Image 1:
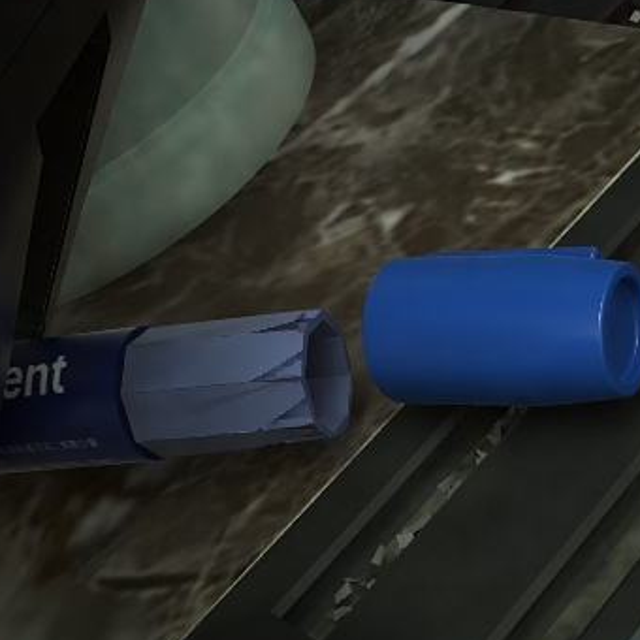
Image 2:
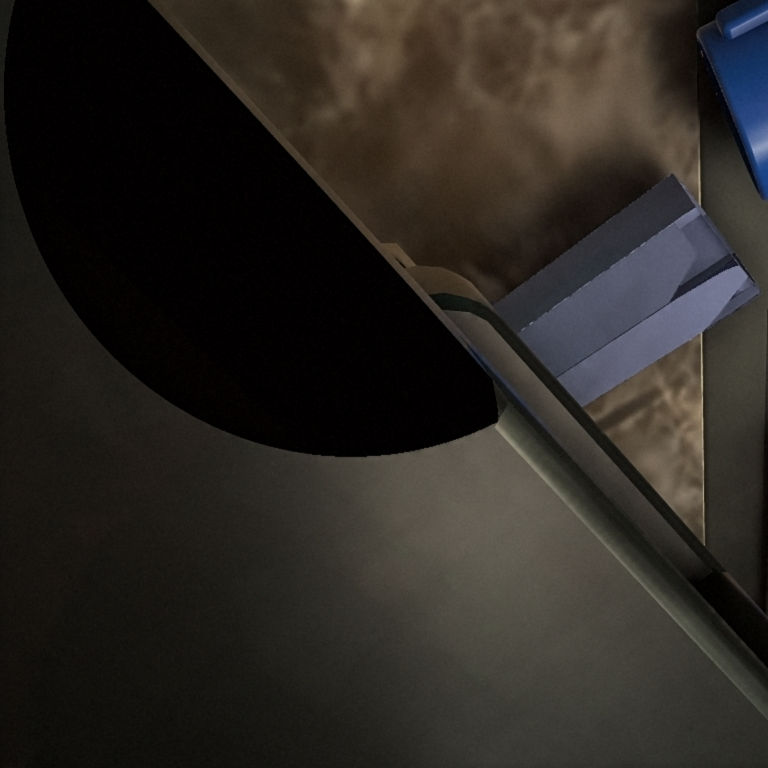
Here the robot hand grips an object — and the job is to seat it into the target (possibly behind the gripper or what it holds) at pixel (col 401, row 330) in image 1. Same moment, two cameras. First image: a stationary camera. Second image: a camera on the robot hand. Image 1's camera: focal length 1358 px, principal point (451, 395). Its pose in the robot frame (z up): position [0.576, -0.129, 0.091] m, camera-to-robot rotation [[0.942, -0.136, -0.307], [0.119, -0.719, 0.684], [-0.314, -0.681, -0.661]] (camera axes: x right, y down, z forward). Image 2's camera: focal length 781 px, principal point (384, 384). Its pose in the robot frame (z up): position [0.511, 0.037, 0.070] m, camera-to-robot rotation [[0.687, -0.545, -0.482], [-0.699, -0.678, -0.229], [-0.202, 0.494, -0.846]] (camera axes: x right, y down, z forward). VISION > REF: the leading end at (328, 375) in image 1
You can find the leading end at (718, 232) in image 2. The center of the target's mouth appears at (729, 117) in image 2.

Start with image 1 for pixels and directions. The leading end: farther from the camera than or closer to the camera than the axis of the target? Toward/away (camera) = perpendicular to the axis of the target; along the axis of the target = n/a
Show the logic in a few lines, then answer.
Image 1: leading end at (328, 375), target at (401, 330)
Image 2: leading end at (718, 232), target at (729, 117)
Let g be the gap along the axis, d the offset away from image 1's camera, and s the offset downward in image 1
s ≈ 6.3 mm
In image 1 it looks 10.0 mm out along the axis: 0.85 g - 0.53 d + 0.01 s = 10.0
In image 2 it looks 11.7 mm across the axis (down is positive): -0.86 d + 0.51 s = 11.7
Solving: g = 5.5 mm, d = -9.9 mm
Final answer: closer

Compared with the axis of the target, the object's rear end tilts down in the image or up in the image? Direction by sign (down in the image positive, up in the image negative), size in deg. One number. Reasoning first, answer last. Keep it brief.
Leading end at (328, 375)
50 mm back along its center line: (23, 405)
If it were straight, that would be at (66, 370)
The difference has a component of 33.8 px down in the image
At about 6.51 px/mm, that's 33.8 / 6.51 = 5.2 mm
Its rear end leans asin(5.2 / 50) = 6° that way, so its leading end points up in the image
Final answer: 6

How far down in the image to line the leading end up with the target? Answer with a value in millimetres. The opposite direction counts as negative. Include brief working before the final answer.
Leading end at (328, 375), target at (401, 330)
Gap along the axis ≈ 5.5 mm
Pushed straight in, it lands at (362, 375)
Its miss has a component of 45.0 px down in the image
Scale that way ≈ 7.17 px/mm
Offset = 45.0 / 7.17 = 6.3 mm
Final answer: -6.3

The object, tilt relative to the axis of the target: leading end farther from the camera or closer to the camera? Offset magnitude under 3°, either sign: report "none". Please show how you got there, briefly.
Leading end at (328, 375)
50 mm back along its center line: (23, 405)
If it were straight, that would be at (66, 370)
The difference has a component of 49.6 px closer to the camera
At about 4.93 px/mm, that's 49.6 / 4.93 = 10.1 mm
Its rear end leans asin(10.1 / 50) = 12° that way, so its leading end points farther from the camera
Final answer: farther

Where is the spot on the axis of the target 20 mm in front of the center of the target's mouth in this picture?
(287, 331)

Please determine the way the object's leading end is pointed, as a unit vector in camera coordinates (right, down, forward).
[0.95, -0.09, -0.31]

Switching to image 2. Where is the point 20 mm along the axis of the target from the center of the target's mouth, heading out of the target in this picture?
(565, 195)

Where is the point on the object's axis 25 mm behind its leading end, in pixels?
(547, 348)

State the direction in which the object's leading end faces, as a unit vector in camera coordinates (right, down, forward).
[0.72, -0.53, -0.45]

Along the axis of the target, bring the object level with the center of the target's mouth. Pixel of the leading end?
(766, 212)
